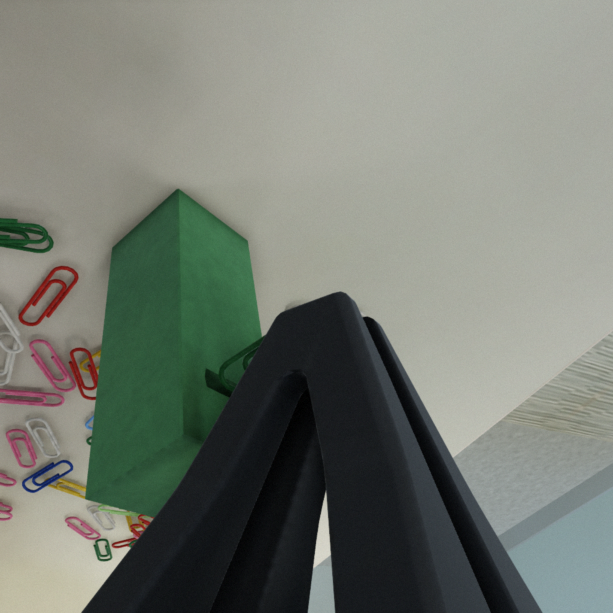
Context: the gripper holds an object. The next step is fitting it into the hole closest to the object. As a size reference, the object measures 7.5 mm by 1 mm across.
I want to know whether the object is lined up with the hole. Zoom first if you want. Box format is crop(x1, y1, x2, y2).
crop(150, 330, 280, 460)
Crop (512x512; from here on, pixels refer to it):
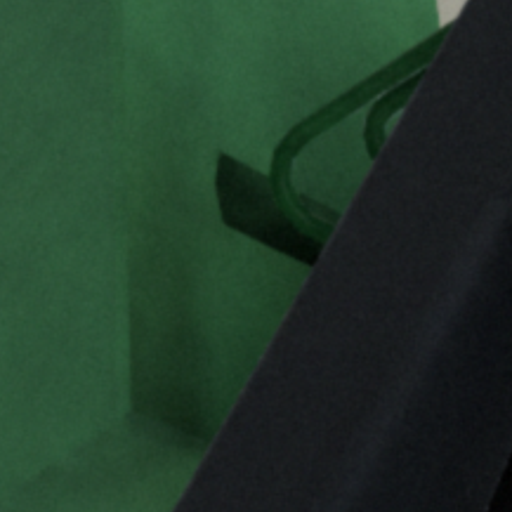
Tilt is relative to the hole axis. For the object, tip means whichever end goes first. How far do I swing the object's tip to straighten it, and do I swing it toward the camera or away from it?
2°, away from the camera
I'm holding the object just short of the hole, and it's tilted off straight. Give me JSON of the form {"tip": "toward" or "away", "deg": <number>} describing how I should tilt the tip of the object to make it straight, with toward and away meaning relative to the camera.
{"tip": "away", "deg": 2}
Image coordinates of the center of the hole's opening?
(295, 224)
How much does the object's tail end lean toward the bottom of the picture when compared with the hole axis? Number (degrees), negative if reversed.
1
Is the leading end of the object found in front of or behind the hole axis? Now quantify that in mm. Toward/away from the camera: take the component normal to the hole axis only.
4.0 mm in front
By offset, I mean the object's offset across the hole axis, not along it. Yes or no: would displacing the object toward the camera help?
No
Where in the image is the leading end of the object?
(288, 218)
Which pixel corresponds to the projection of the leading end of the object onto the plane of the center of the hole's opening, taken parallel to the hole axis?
(252, 242)
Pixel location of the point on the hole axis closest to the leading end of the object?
(330, 200)
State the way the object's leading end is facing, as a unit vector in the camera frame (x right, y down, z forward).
[-0.78, 0.52, 0.34]
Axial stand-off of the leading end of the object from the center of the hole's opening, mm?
2.5 mm
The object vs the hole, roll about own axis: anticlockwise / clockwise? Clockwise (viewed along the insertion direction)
Clockwise
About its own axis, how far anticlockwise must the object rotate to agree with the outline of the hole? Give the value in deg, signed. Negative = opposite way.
27
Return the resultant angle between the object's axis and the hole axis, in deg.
3
